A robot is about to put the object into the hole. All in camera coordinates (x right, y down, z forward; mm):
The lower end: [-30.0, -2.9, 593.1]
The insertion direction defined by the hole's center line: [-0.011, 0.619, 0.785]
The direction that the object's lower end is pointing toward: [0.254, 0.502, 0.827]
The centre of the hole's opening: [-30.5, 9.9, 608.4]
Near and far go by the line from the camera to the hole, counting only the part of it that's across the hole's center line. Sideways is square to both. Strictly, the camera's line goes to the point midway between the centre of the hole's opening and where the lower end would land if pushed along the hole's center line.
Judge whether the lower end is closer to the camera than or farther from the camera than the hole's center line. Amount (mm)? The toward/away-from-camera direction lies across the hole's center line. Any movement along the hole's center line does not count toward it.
farther, 0.6 mm
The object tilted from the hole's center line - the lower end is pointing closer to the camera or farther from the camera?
farther
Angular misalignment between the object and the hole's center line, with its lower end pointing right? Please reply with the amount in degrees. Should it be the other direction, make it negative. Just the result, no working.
16
